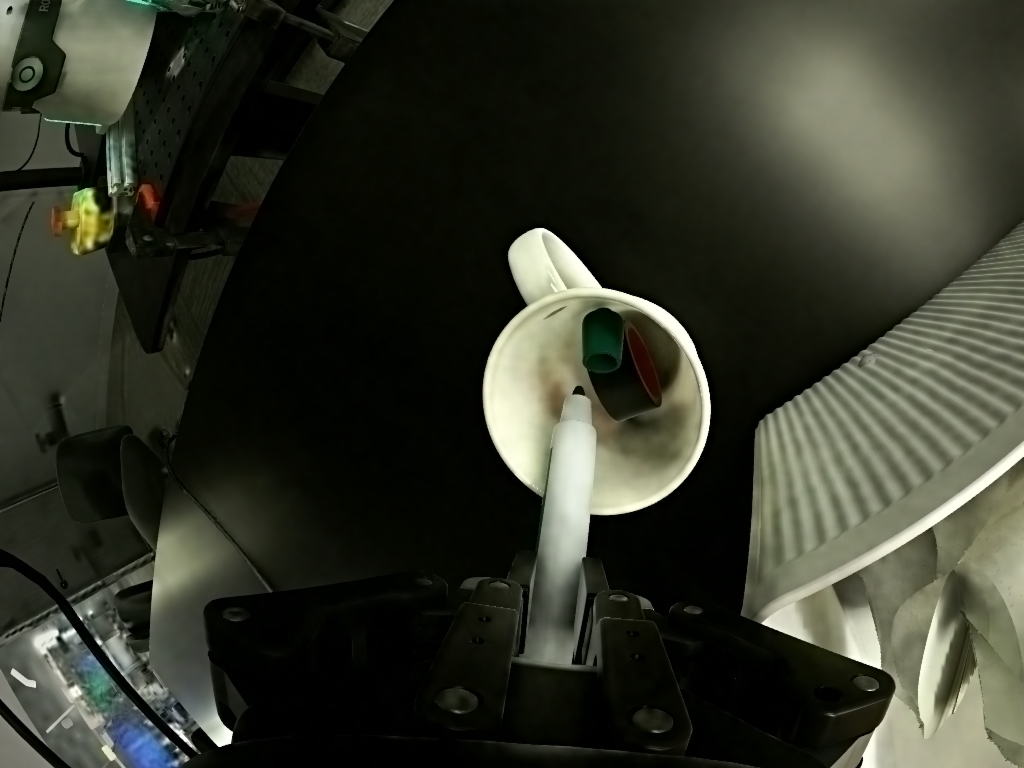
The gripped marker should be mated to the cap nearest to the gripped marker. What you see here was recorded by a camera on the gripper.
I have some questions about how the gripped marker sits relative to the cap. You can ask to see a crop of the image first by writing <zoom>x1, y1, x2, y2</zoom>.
<zoom>500, 330, 650, 480</zoom>
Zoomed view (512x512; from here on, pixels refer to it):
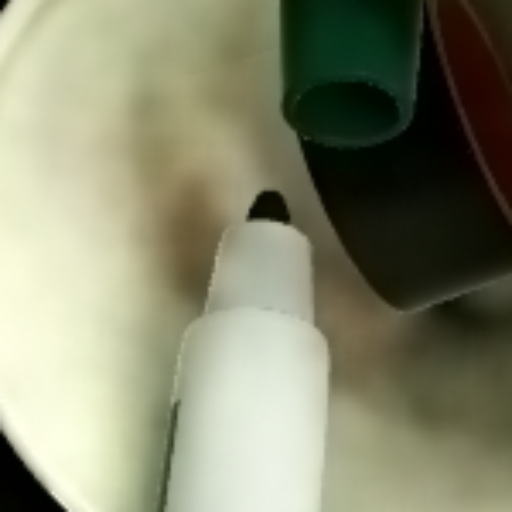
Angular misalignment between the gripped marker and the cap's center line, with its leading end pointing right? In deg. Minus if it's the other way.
-1
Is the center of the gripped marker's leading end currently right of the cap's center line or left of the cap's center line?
left
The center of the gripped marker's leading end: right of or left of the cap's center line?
left
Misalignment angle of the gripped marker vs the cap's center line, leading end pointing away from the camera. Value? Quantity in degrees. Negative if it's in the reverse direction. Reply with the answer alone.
+3
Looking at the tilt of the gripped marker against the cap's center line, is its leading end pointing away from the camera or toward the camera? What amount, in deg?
away, 3°
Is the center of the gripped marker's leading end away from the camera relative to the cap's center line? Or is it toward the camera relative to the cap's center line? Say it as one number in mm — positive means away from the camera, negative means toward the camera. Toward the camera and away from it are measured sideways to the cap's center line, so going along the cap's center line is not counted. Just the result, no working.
+5.2
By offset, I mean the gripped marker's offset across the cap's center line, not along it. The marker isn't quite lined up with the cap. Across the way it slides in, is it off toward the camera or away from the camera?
away
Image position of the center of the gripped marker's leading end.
(270, 196)
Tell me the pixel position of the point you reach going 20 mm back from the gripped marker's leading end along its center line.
(256, 336)
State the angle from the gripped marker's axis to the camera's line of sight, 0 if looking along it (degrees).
55°
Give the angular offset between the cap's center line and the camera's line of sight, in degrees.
55°
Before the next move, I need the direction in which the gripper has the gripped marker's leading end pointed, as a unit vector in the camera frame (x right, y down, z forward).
[0.16, -0.81, 0.56]
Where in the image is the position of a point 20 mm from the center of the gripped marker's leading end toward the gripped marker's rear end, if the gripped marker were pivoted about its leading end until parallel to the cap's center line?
(253, 340)
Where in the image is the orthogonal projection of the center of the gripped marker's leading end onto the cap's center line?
(341, 180)
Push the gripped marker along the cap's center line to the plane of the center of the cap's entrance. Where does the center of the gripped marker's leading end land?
(277, 130)
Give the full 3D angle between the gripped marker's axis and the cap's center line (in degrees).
3°
